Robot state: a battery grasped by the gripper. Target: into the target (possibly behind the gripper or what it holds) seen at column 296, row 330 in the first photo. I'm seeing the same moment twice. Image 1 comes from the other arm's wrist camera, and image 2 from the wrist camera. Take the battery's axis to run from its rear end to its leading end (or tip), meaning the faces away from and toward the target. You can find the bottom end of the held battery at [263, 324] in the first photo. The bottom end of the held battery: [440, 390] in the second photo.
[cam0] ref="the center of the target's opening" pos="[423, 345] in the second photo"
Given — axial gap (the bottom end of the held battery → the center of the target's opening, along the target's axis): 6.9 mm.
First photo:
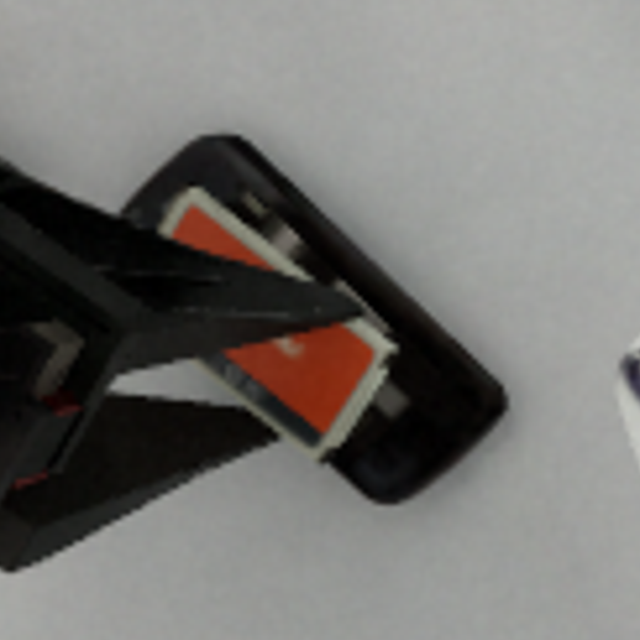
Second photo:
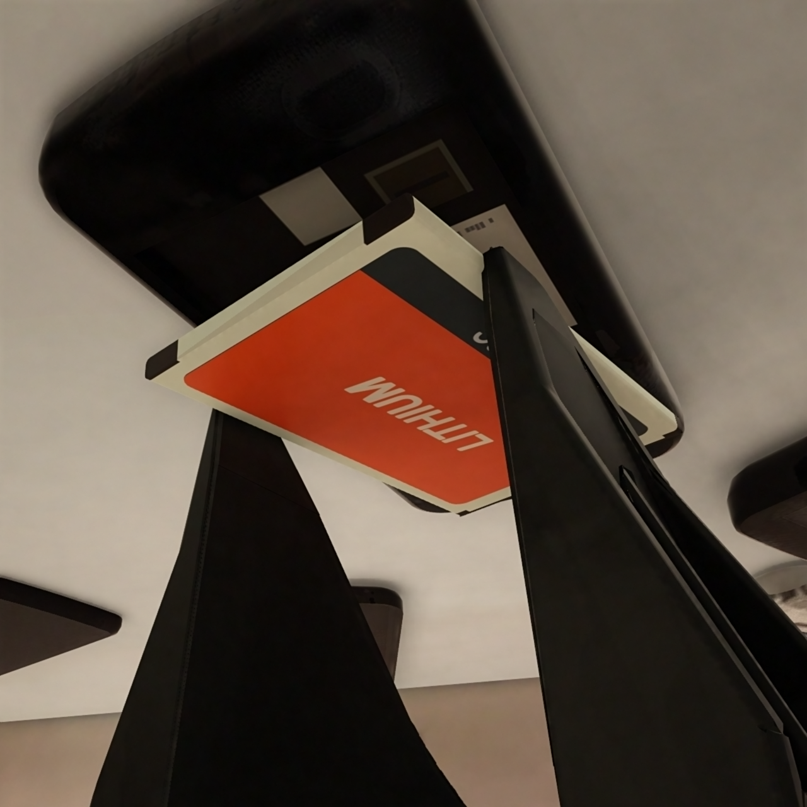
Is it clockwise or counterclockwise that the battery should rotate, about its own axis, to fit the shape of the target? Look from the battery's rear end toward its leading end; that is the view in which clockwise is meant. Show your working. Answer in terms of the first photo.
Across its leading end, its midline runs from [160, 241] to [365, 407]
Matched to the target, that would run from [171, 226] to [353, 421]
So it's rolled about 10° counterclockwise
Final answer: Clockwise

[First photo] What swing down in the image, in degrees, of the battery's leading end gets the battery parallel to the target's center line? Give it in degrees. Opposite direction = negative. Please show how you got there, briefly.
Leading end at [263, 324]
10 mm back along its center line: [231, 330]
If it were straight, that would be at [234, 332]
The difference has a component of 2.3 px up in the image
At about 3.12 px/mm, that's 2.3 / 3.12 = 0.7 mm
Its rear end leans asin(0.7 / 10) = 4° that way, so its leading end points down in the image
Final answer: -4

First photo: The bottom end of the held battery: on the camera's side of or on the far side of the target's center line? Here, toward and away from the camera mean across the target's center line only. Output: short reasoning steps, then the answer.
The first photo: leading end at [263, 324], target at [296, 330]
The second photo: leading end at [440, 390], target at [423, 345]
Let g be the gap along the axis, d the offset away from the first photo's camera, and s the offset downward in the first photo
s ≈ -4.8 mm
In the first photo it looks 6.9 mm out along the axis: 0.74 g + 0.67 d = 6.9
In the second photo it looks 2.8 mm across the axis (right is positive): 1.0 d - 0.02 s = 2.8
Solving: g = 6.9 mm, d = 2.7 mm
Final answer: Far side

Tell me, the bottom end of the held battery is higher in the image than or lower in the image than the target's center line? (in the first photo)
Higher

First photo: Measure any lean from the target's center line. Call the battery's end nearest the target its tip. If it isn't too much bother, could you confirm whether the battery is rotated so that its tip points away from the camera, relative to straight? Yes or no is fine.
No
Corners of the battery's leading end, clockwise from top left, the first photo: [194, 181], [402, 349], [329, 462], [126, 300]
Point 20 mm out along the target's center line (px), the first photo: [238, 346]
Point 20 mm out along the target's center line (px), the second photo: [428, 439]
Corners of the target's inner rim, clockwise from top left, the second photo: [129, 254], [459, 95], [645, 414], [402, 485]
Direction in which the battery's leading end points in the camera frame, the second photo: [-0.08, -0.86, 0.50]
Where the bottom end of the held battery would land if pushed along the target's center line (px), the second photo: [438, 360]
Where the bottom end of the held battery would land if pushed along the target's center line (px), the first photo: [282, 319]

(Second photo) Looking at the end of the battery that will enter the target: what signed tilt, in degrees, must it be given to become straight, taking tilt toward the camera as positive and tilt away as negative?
-4°
